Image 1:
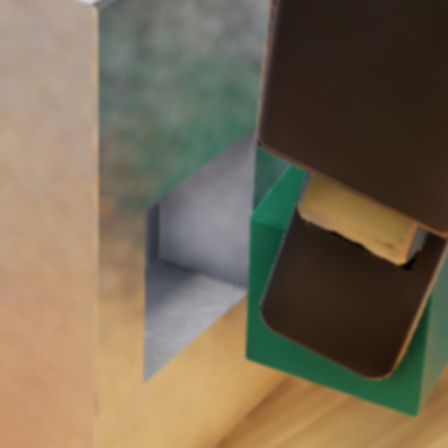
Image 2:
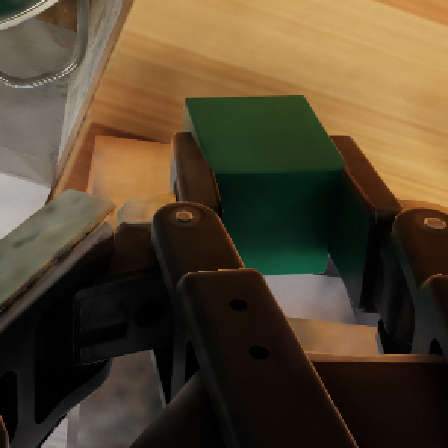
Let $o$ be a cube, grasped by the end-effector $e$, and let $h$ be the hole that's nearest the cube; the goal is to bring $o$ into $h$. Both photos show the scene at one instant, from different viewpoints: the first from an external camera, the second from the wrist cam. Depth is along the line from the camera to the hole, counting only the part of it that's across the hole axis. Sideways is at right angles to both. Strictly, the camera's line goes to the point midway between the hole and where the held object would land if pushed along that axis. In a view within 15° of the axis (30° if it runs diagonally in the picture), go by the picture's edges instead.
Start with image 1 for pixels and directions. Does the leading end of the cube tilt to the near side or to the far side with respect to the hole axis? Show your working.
If it were straight, the cube would be seen about 66° from end-on
It's seen about 73° from end-on
Its tail end leans 73 - 66 = 7° to the far side, so its leading end points to the near side
Answer: Near side
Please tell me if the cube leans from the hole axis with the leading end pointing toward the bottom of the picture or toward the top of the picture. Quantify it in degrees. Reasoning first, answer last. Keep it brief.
Leading end at (285, 237)
20 mm back along its center line: (402, 274)
If it were straight, that would be at (397, 276)
The difference has a component of 3.7 px toward the top of the picture
At about 6.46 px/mm, that's 3.7 / 6.46 = 0.6 mm
Its tail end leans asin(0.6 / 20) = 2° that way, so its leading end points toward the bottom of the picture
Answer: Down, 2°
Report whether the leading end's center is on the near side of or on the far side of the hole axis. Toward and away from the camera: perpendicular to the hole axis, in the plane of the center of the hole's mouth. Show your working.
Image 1: leading end at (285, 237), hole at (200, 253)
Image 2: leading end at (245, 232), hole at (318, 269)
Let g be the gap along the axis, d the offset away from image 1's camera, and s the offset downward in image 1
s ≈ -6.7 mm
In image 1 it looks 11.7 mm out along the axis: 0.9 g + 0.44 d + 0.01 s = 11.7
In image 2 it looks -18.3 mm across the axis (right is positive): -0.99 d + 0.13 s = -18.3
Solving: g = 4.5 mm, d = 17.6 mm
Answer: Far side
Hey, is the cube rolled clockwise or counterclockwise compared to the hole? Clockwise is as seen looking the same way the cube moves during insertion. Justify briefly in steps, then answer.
Across its leading end, its midline runs from (281, 306) to (288, 163)
Matched to the hole, that would run from (277, 312) to (293, 157)
So it's rolled about 7° counterclockwise
Answer: Counterclockwise
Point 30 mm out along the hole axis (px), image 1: (377, 316)
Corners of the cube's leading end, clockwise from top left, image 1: (326, 115), (317, 256), (243, 360), (248, 215)
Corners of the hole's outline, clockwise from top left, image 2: (247, 216), (363, 230), (400, 330), (266, 314)
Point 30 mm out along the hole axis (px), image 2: (359, 172)
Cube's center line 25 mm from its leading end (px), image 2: (259, 146)
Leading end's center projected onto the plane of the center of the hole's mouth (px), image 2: (240, 245)
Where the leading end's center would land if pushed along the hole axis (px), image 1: (261, 228)
